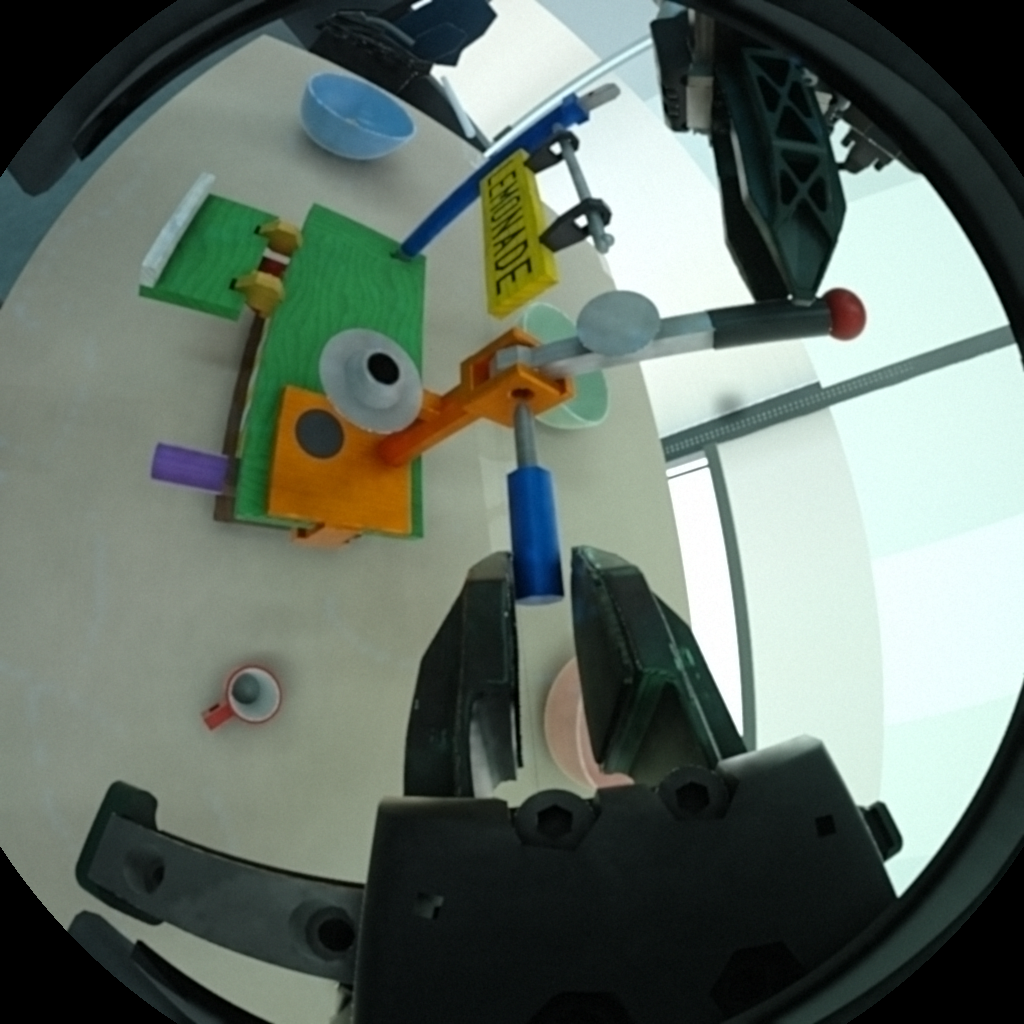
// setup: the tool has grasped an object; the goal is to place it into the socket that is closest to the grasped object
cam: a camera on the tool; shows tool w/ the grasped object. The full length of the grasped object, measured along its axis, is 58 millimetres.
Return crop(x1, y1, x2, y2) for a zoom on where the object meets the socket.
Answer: crop(420, 350, 580, 510)
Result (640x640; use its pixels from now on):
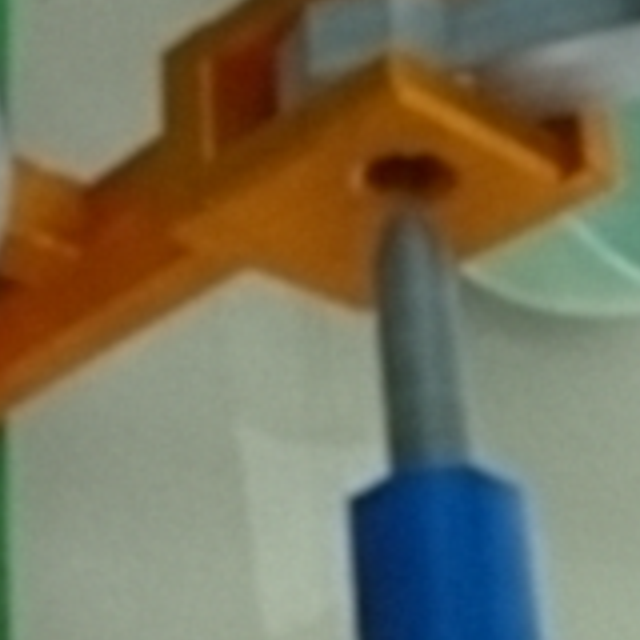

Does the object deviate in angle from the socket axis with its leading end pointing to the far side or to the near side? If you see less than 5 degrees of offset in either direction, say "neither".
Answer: far side

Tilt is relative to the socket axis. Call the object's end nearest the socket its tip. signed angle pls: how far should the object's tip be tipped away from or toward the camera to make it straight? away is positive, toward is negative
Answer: -9°

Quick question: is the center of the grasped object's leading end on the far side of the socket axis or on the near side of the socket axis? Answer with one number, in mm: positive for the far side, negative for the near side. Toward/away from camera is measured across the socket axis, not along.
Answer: 0.2

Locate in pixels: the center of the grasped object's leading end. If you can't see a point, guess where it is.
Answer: (407, 221)

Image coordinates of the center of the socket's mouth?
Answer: (405, 179)

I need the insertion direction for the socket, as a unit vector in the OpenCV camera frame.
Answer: [-0.07, -0.96, 0.26]

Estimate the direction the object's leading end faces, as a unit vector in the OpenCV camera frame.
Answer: [-0.06, -0.91, 0.40]

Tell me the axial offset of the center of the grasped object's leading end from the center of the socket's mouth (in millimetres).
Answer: 3.7 mm

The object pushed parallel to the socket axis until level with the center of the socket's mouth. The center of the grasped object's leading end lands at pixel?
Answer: (403, 180)
